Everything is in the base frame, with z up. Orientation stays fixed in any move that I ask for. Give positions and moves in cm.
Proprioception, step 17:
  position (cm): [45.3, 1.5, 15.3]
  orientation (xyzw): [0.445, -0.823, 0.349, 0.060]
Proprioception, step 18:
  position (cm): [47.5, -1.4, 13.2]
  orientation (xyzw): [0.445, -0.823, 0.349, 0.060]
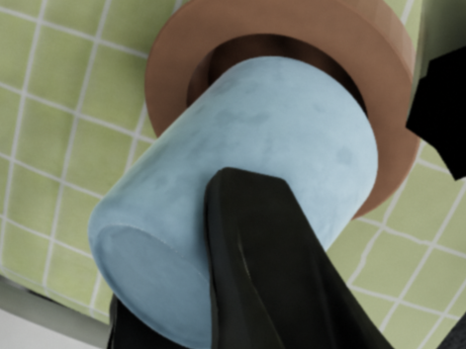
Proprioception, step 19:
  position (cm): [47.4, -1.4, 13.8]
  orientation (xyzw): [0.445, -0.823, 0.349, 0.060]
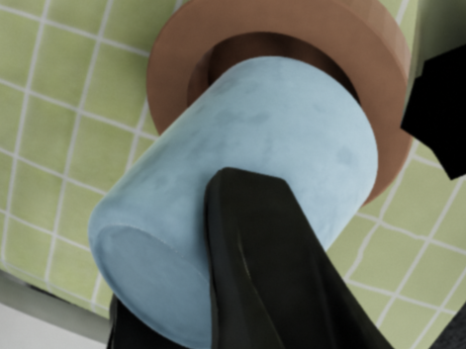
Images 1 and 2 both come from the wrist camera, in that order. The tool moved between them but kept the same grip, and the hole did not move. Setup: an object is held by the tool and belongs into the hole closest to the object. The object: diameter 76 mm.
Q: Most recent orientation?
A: [0.445, -0.823, 0.349, 0.060]
